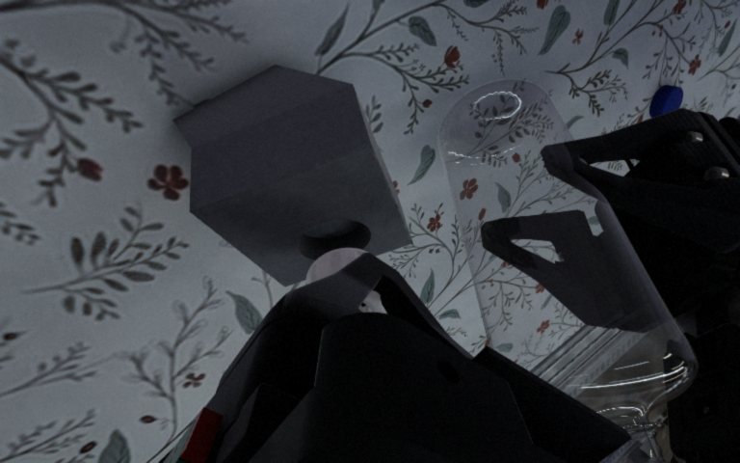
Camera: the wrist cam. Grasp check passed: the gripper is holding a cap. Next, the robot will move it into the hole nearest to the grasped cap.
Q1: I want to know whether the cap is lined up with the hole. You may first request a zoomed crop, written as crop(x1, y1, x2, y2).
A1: crop(230, 170, 390, 330)
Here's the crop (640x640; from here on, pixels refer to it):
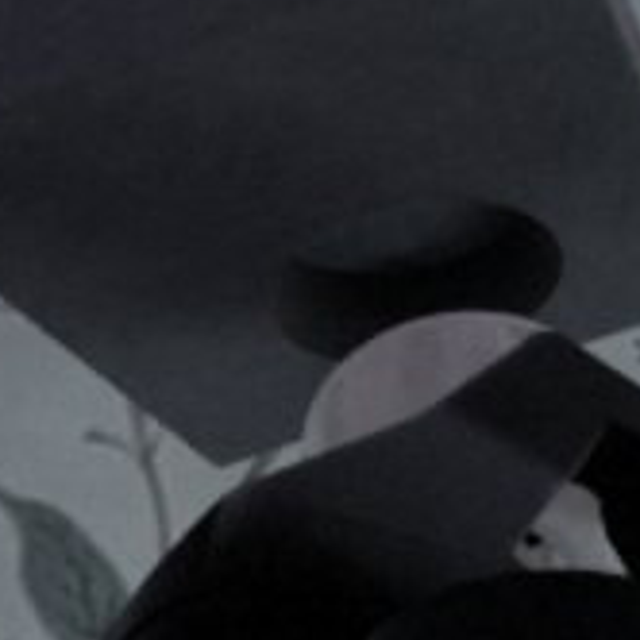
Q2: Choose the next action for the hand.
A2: Tilt the cap's tail end 25° away from the viewer, pivoting on its leading end. Shift the cap 1.1 mm to the left and 4.3 mm away from the viewer. Then slide it straight in.
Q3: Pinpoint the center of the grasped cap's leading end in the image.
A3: (462, 442)
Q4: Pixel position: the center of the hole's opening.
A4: (418, 288)
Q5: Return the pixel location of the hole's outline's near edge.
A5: (401, 205)
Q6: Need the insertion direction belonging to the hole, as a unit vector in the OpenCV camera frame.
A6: [-0.21, -0.82, 0.53]
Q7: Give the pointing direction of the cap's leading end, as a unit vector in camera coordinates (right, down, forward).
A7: [-0.15, -0.52, 0.84]
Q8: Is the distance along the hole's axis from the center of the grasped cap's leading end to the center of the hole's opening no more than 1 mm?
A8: no
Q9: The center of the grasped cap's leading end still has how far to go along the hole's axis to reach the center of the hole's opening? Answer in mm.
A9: 19.5 mm
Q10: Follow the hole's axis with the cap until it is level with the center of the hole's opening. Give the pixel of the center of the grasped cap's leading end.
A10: (425, 262)
